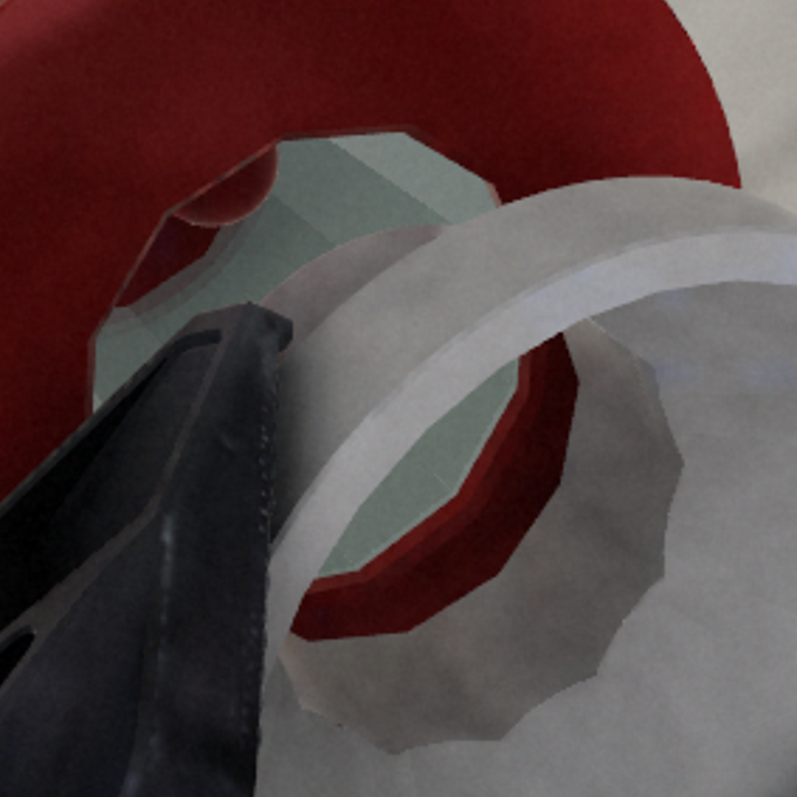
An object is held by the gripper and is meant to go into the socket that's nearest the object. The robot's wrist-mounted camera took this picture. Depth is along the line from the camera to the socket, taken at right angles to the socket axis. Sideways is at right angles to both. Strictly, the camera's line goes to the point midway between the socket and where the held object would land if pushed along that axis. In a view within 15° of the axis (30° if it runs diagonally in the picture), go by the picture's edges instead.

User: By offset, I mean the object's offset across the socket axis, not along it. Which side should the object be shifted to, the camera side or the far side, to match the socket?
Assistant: The camera side, 3.7 mm.

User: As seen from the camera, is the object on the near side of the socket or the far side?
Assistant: far

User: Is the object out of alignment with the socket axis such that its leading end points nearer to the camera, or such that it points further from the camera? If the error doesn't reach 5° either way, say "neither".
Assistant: neither

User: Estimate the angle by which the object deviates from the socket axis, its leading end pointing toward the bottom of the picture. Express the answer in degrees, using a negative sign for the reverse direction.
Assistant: -1

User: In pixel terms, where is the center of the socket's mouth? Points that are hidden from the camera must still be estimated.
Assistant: [330, 376]

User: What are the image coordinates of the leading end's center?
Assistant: [393, 440]

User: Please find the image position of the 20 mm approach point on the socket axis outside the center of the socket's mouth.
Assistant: [442, 483]

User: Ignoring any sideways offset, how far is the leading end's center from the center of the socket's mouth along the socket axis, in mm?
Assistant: 7.5 mm

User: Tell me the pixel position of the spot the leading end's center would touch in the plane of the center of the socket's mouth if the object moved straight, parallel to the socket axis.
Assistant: [354, 402]

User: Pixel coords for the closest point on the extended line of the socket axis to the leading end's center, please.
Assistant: [369, 413]
